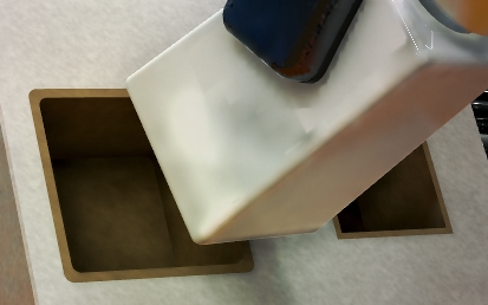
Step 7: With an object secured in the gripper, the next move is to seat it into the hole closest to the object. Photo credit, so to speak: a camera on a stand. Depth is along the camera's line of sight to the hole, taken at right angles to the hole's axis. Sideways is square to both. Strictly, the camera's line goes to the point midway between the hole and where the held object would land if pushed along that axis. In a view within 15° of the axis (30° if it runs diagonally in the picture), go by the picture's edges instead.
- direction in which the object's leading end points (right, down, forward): [-0.60, 0.47, 0.65]
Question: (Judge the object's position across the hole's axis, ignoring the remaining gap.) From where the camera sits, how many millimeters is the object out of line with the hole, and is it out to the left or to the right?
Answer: 8.0 mm, to the right
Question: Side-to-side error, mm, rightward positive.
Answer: 8.0 mm
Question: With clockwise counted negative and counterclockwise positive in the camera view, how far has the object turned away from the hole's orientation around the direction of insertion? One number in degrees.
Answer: +10°
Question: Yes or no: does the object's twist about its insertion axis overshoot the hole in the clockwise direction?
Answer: No
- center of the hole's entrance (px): (142, 180)
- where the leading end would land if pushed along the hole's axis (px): (197, 182)
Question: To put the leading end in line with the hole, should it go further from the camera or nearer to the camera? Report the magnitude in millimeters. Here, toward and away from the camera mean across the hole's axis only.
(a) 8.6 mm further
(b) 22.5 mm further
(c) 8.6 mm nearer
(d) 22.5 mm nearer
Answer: c
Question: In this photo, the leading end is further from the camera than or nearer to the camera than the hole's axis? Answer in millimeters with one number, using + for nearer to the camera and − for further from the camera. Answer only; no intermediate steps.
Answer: -8.6
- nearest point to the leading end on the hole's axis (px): (163, 157)
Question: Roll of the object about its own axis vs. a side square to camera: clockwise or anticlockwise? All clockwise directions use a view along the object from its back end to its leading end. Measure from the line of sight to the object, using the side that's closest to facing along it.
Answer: clockwise
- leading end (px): (219, 159)
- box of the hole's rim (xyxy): [37, 96, 245, 273]
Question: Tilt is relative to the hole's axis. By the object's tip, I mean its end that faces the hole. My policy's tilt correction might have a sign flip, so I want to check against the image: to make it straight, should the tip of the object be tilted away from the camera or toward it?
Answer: The tip should be tilted away from the camera.
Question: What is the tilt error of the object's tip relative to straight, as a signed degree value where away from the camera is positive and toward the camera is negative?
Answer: -17°
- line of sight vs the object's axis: 54 deg
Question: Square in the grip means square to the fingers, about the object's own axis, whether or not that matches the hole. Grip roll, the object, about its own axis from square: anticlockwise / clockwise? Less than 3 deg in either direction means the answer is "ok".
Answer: anticlockwise
